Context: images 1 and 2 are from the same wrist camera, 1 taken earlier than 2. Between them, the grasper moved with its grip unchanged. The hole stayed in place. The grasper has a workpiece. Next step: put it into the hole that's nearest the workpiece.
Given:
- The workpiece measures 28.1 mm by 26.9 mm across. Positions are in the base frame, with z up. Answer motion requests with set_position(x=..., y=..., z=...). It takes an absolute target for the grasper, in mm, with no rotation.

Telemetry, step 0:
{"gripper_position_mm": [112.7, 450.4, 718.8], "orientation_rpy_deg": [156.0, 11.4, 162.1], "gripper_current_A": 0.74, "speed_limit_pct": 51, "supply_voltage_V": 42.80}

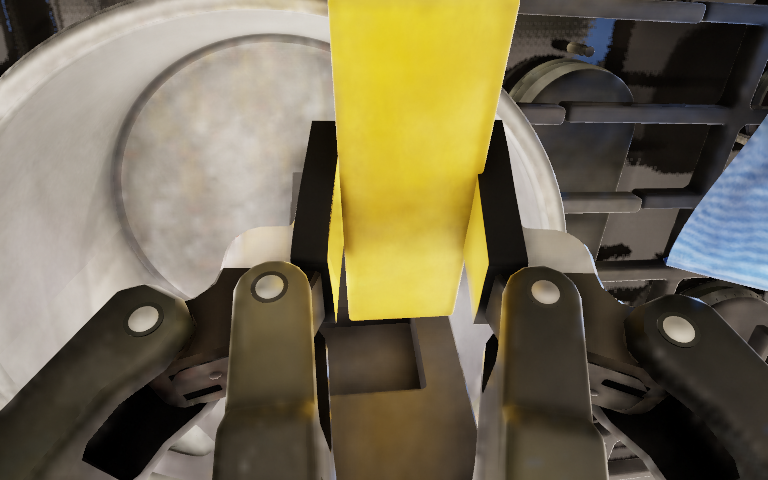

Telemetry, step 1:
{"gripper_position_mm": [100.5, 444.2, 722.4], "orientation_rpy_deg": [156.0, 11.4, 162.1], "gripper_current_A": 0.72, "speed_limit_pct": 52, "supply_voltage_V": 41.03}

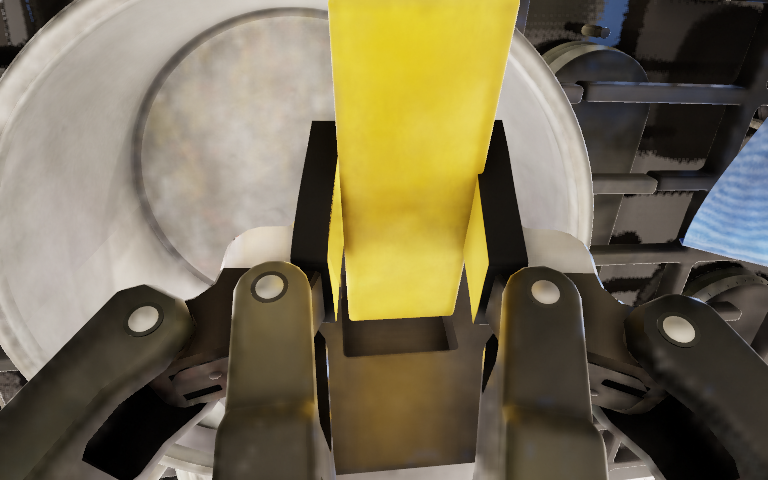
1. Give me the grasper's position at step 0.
[112.7, 450.4, 718.8]
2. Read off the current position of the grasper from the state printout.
[100.5, 444.2, 722.4]
